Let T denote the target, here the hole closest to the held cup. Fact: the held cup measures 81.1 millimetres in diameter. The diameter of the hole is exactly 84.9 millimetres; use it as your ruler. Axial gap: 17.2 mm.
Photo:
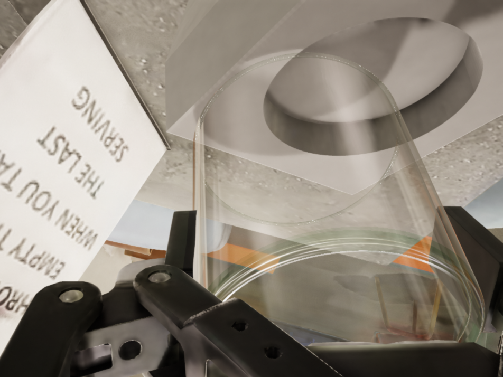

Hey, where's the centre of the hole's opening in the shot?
(369, 99)

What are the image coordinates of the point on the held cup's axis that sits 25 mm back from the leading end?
(304, 188)

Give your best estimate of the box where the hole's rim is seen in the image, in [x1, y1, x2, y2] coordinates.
[263, 17, 483, 155]

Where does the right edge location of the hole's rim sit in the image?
(482, 74)

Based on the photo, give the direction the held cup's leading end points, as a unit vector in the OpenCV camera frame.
[-0.03, -0.65, 0.76]

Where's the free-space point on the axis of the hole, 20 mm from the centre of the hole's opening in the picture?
(378, 141)

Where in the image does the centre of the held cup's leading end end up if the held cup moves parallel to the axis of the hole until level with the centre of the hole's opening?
(291, 113)

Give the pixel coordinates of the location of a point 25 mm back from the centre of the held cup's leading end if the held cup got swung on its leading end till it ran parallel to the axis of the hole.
(304, 205)

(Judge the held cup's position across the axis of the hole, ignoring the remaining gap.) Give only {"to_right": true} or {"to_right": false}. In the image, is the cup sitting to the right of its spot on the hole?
{"to_right": false}

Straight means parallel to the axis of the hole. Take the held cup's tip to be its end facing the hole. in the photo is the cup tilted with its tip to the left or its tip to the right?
left

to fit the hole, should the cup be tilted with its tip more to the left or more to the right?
right

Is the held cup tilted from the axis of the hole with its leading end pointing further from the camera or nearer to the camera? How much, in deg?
Further, 22°
